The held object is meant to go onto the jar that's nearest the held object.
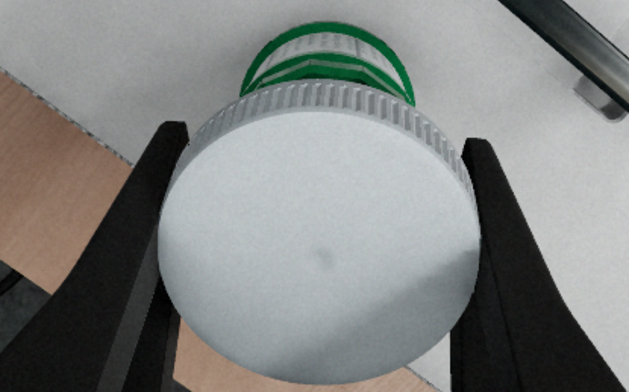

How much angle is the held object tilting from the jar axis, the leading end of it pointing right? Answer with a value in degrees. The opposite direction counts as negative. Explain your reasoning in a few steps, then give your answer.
Leading end at [321, 223]
10 mm back along its center line: [318, 264]
If it were straight, that would be at [320, 249]
The difference has a component of 2.6 px left
At about 8.13 px/mm, that's 2.6 / 8.13 = 0.3 mm
Its back end leans asin(0.3 / 10) = 2° that way, so its leading end points right
Final answer: 2
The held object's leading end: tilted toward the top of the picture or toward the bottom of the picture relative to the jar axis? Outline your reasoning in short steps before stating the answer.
Leading end at [321, 223]
10 mm back along its center line: [318, 264]
If it were straight, that would be at [320, 249]
The difference has a component of 15.5 px toward the bottom of the picture
At about 7.61 px/mm, that's 15.5 / 7.61 = 2.0 mm
Its back end leans asin(2.0 / 10) = 12° that way, so its leading end points toward the top of the picture
Final answer: Up
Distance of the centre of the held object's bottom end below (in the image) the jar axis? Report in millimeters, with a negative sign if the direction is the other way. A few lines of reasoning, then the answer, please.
Leading end at [321, 223], jar at [324, 165]
Gap along the axis ≈ 38.4 mm
Pushed straight on, it lands at [325, 153]
Its miss has a component of 12.7 px toward the top of the picture
Scale that way ≈ 5.6 px/mm
Offset = 12.7 / 5.6 = 2.3 mm
Final answer: -2.3
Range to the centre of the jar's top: 16.2 cm
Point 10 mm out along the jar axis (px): [323, 181]
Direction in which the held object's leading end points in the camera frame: [0.01, -0.48, 0.88]
